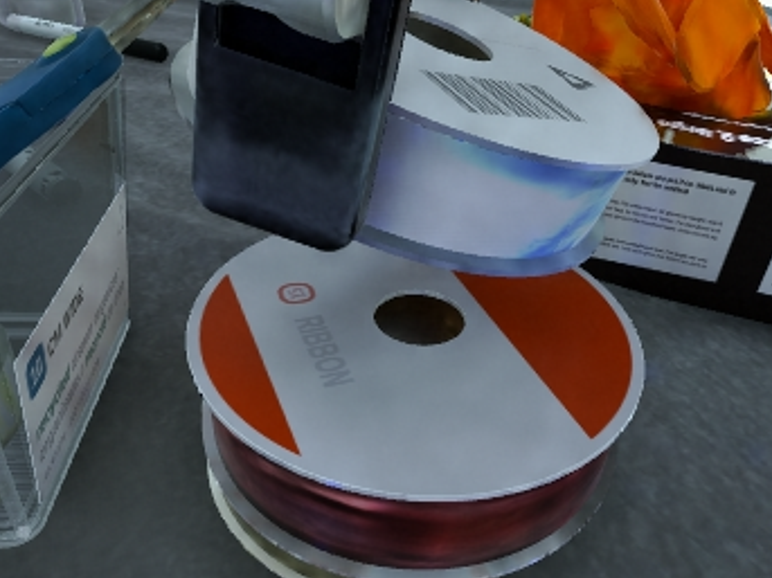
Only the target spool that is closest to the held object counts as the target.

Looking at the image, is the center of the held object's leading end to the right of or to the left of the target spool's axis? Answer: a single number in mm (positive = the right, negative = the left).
-6.3

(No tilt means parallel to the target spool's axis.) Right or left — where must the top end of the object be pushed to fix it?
It must be pushed to the left.

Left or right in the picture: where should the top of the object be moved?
Left

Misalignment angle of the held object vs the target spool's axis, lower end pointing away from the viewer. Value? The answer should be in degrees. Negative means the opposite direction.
1

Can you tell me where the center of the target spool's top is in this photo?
(419, 314)

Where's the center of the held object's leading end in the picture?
(402, 136)

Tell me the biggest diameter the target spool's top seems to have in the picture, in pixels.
461

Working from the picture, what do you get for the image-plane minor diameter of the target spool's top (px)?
281

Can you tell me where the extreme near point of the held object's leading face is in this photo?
(385, 252)

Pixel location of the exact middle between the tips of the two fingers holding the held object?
(351, 169)

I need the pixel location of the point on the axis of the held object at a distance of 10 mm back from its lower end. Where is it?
(421, 86)

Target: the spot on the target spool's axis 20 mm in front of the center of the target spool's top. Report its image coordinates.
(427, 236)

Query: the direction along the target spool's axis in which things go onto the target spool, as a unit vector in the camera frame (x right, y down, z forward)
[-0.08, 0.82, 0.57]

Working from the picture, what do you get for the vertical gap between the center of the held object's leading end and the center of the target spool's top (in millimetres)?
40.8

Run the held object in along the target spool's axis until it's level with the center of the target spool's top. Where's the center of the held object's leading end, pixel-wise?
(391, 312)

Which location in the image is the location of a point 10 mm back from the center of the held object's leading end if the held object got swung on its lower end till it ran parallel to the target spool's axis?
(406, 82)

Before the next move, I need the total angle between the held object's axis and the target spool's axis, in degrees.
16
